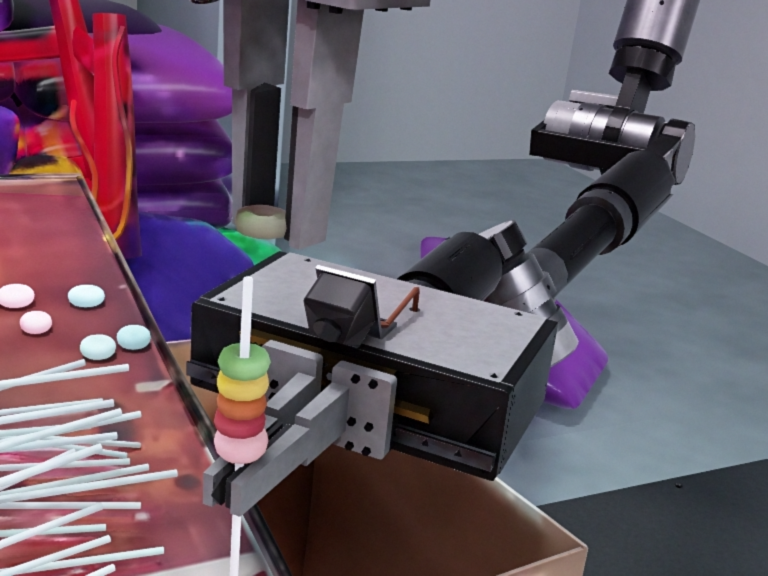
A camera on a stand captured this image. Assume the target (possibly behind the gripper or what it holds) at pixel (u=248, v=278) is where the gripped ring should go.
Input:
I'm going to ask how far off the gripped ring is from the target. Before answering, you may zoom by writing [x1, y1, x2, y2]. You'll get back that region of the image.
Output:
[190, 180, 310, 300]
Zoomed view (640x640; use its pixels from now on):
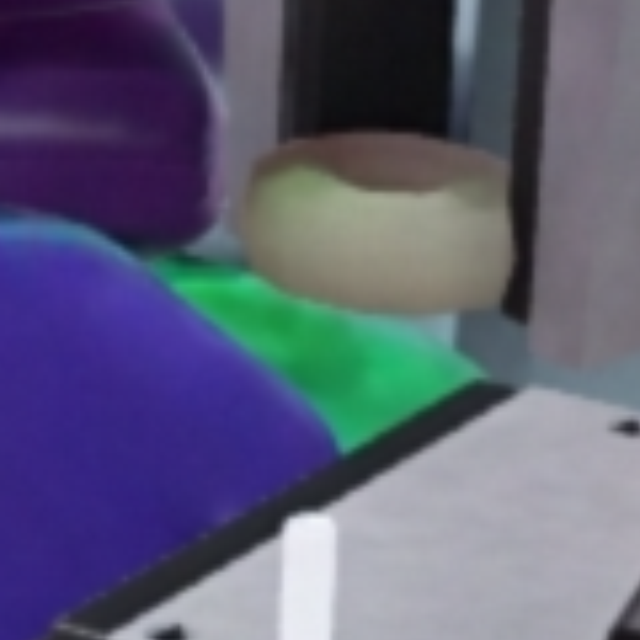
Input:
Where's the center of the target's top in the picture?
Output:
[311, 523]
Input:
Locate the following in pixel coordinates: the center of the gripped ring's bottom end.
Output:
[385, 283]
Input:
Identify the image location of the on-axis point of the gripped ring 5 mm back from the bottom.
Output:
[390, 205]
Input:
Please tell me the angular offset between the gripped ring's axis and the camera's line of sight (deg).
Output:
70
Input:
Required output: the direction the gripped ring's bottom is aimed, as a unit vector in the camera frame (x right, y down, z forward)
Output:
[-0.11, 0.92, 0.38]
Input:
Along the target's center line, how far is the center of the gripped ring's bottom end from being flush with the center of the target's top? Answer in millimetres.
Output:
17.3 mm
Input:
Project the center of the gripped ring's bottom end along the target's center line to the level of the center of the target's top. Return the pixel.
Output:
[369, 544]
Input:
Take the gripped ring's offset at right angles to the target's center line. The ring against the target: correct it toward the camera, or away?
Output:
away
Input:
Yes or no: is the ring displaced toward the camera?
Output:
Yes
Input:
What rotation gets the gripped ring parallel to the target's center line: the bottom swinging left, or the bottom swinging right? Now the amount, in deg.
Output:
0°
